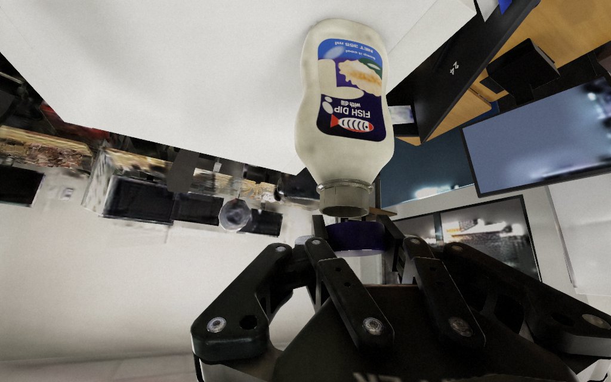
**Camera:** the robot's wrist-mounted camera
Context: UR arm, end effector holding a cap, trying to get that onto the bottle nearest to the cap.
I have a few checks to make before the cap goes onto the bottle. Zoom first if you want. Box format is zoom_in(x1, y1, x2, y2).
zoom_in(280, 170, 400, 290)
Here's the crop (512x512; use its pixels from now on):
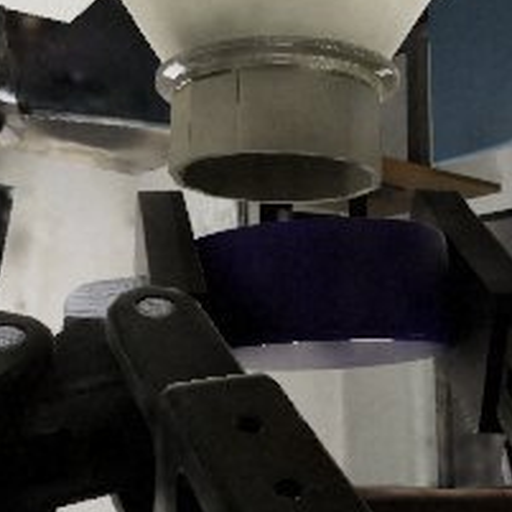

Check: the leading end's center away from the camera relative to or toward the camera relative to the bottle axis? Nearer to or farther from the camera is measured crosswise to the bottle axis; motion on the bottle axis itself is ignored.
toward

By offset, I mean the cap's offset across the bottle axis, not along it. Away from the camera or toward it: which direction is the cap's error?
Toward the camera.

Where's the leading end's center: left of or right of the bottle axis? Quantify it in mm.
right, 5.4 mm

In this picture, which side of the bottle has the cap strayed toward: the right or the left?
It has strayed toward the right.

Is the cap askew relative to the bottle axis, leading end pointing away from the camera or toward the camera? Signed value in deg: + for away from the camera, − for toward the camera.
1

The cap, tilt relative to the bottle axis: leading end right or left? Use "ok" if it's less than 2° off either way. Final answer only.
left
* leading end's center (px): (308, 245)
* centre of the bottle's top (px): (274, 179)
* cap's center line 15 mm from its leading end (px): (316, 344)
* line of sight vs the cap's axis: 78°
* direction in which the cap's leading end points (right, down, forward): [-0.01, -0.93, 0.36]
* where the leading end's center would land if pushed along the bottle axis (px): (308, 171)
